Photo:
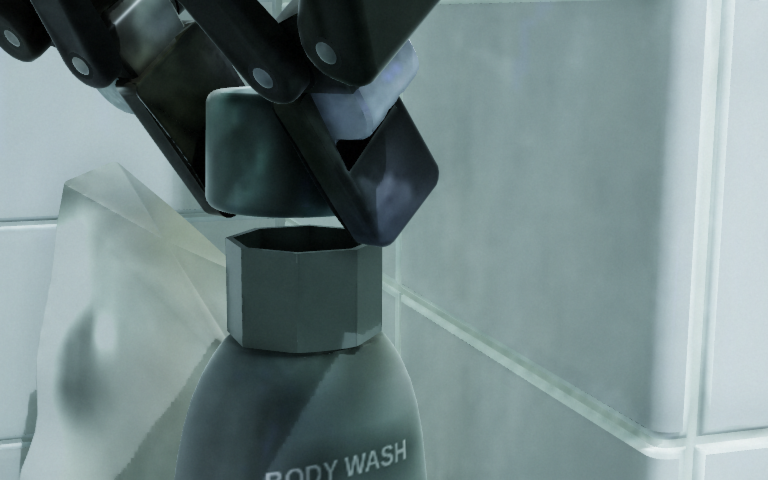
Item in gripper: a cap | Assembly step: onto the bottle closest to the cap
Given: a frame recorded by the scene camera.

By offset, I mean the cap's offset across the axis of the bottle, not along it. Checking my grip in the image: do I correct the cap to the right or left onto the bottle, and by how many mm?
Right, 1 mm
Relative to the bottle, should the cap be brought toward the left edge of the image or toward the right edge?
It should be brought toward the right edge.
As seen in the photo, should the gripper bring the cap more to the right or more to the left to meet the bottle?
It should bring it more to the right.
